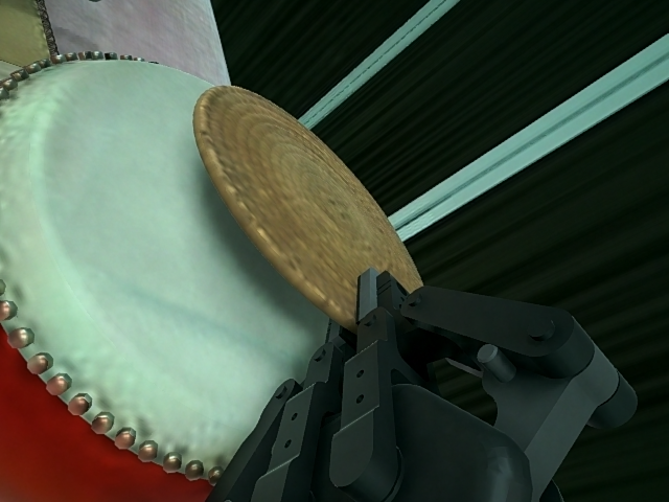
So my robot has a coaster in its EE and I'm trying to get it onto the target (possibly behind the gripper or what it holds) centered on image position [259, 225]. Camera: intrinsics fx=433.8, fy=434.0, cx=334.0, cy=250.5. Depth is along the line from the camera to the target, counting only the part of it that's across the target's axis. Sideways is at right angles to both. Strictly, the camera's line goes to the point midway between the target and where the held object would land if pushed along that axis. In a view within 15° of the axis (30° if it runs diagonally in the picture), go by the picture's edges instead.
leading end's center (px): [324, 211]
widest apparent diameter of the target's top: 438 px
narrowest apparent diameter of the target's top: 262 px
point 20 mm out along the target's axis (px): [288, 203]
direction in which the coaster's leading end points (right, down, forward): [-0.73, 0.58, 0.37]
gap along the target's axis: 22.0 mm
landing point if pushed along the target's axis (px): [293, 233]
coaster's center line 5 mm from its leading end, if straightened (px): [331, 205]

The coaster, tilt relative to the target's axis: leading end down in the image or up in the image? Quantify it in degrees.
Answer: down, 4°

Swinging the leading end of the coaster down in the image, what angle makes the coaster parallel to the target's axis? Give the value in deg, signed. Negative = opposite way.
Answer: -4

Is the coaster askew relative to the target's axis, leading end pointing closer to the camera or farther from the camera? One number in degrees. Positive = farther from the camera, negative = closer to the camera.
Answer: -7

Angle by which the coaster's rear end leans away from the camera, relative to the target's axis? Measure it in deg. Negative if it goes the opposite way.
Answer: 7

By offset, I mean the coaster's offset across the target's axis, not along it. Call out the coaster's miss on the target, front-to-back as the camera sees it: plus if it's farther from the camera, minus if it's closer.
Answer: +20.8 mm

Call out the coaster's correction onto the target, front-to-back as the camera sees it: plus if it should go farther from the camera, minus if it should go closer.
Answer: -20.8 mm
